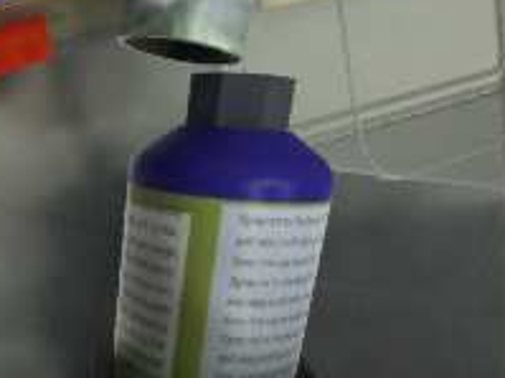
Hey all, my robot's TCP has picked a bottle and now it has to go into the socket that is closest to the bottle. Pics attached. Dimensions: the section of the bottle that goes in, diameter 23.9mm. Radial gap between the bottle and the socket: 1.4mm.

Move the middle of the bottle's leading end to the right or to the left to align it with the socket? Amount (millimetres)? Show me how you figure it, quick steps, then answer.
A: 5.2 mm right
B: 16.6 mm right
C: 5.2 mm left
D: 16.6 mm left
Leading end at x=241, y=77, socket at x=177, y=50
Gap along the axis ≈ 3.7 mm
Pushed straight in, it lands at x=245, y=61
Its miss has a component of 68.8 px to the right
Scale that way ≈ 4.15 px/mm
Offset = 68.8 / 4.15 = 16.6 mm
Answer: D

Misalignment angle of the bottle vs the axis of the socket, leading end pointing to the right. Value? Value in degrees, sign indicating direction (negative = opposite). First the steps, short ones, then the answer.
Leading end at x=241, y=77
50 mm back along its center line: x=213, y=275
If it were straight, that would be at x=193, y=274
The difference has a component of 21.2 px to the right
At about 3.78 px/mm, that's 21.2 / 3.78 = 5.6 mm
Its tail end leans asin(5.6 / 50) = 6° that way, so its leading end points to the left
Answer: -6

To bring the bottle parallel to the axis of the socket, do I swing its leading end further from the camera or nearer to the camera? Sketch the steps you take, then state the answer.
If it were straight, the bottle would be seen about 82° from end-on
It's seen about 85° from end-on
Its tail end leans 85 - 82 = 3° further from the camera, so its leading end points nearer to the camera
Answer: further
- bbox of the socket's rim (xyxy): [123, 36, 232, 63]
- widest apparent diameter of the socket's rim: 111 px
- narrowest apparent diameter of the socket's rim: 19 px
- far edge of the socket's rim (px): x=178, y=60
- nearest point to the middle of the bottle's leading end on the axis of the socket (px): x=174, y=66
